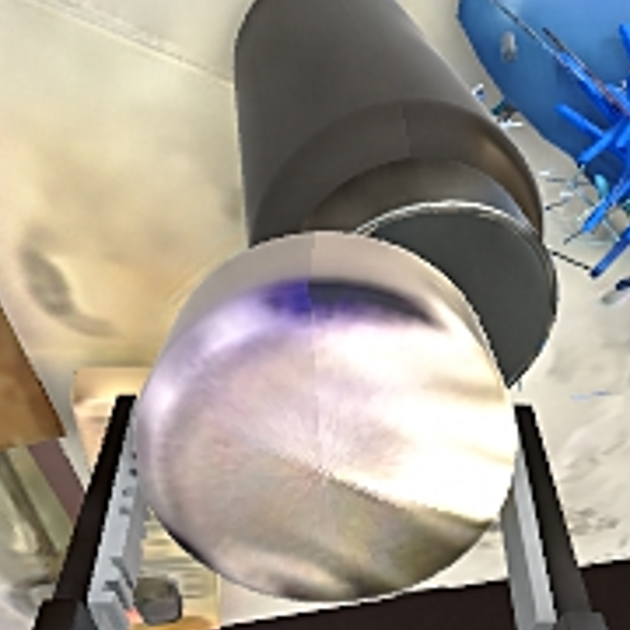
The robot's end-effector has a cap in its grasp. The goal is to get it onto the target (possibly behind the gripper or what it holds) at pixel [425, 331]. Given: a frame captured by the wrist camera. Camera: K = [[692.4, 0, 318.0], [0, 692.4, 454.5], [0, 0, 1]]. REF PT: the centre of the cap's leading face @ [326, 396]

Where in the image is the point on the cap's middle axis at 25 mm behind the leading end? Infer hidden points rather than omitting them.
[323, 466]
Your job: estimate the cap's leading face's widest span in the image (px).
331 px
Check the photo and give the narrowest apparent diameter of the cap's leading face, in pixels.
289 px
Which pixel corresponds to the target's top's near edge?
[398, 207]
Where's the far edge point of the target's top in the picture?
[445, 426]
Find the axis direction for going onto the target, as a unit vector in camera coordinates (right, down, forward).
[-0.11, -0.69, 0.71]
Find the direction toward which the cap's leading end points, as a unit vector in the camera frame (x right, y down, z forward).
[0.03, -0.57, 0.82]
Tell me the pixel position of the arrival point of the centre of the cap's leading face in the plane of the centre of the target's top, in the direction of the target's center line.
[319, 359]
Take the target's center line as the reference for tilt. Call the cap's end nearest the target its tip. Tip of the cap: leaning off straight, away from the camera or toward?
Away
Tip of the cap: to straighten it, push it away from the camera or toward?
Toward
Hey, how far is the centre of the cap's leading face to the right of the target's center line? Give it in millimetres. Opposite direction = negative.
-24.0
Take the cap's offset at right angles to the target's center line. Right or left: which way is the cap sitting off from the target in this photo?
left
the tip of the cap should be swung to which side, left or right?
left
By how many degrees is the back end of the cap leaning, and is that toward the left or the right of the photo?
5°, toward the left.
